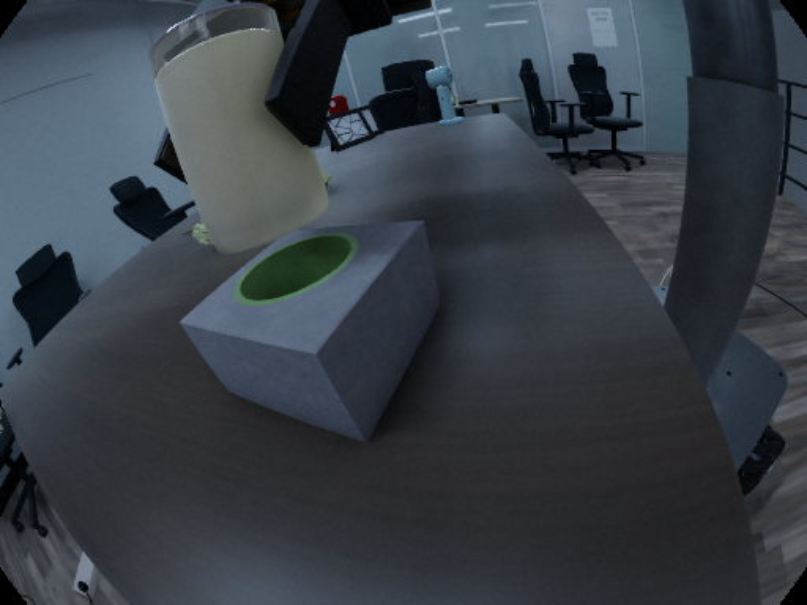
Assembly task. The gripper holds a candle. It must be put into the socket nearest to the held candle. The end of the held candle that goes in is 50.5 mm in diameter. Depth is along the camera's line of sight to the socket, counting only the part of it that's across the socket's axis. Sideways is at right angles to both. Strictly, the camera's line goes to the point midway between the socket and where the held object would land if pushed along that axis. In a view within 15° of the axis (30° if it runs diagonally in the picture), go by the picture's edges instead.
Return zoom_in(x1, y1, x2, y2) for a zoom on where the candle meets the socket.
zoom_in(30, 0, 520, 490)
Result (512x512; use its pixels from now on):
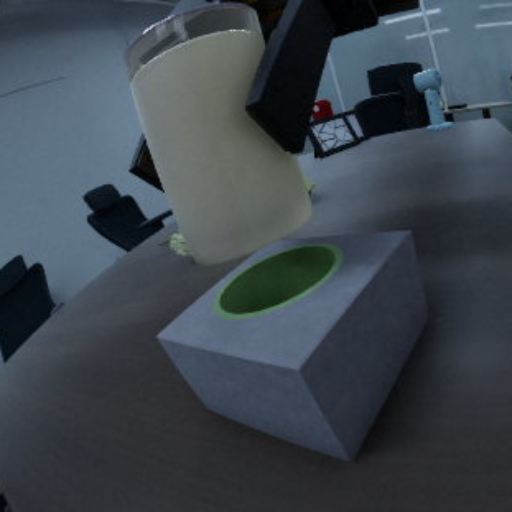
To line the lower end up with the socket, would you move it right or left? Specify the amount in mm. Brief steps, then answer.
Lower end at (253, 235), socket at (275, 276)
Gap along the axis ≈ 19.0 mm
Pushed straight in, it lands at (271, 276)
Its miss has a component of 4.6 px left
Scale that way ≈ 2.43 px/mm
Offset = 4.6 / 2.43 = 1.9 mm
Final answer: 1.9 mm right
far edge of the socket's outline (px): (267, 258)
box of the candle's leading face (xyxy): [196, 210, 313, 266]
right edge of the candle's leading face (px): (311, 212)
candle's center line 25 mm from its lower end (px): (231, 175)
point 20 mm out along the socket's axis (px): (257, 231)
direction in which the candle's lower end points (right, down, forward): [0.22, 0.81, 0.54]
